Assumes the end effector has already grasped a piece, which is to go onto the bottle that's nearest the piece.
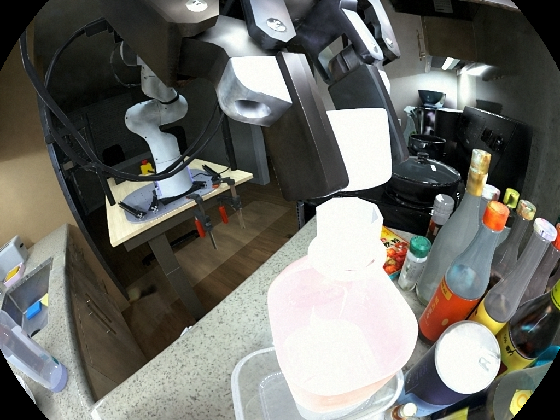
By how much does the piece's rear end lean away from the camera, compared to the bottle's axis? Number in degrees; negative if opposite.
+5
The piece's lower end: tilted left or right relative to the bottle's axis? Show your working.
Lower end at x=344, y=176
20 mm back along its center line: x=339, y=116
If it were straight, that would be at x=343, y=116
The difference has a component of 3.6 px left
At about 3.15 px/mm, that's 3.6 / 3.15 = 1.1 mm
Its rear end leans asin(1.1 / 20) = 3° that way, so its lower end points right
Final answer: right
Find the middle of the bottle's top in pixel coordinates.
x=348, y=212
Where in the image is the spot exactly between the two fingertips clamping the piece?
x=356, y=180
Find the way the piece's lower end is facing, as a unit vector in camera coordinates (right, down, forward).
[0.15, 0.90, 0.40]
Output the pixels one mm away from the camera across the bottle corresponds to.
1.4
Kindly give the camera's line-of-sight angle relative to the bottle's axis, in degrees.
59°
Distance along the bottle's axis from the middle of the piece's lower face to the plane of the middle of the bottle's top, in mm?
14.0 mm
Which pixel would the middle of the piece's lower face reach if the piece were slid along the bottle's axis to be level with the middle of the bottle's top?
x=344, y=211
